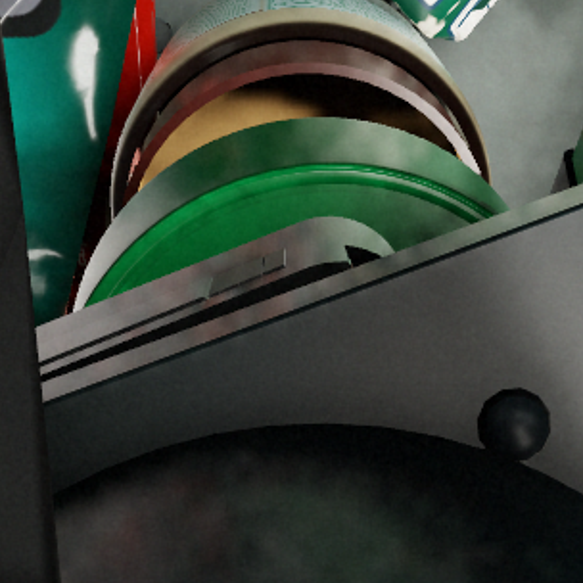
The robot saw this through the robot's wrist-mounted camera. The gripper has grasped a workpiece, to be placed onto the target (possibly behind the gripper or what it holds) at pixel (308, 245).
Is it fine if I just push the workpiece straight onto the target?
No. Shift the workpiece 7 mm closer to the camera. Then slide it straight on.
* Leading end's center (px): [316, 347]
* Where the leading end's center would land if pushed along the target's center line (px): [311, 286]
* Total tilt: 2 degrees
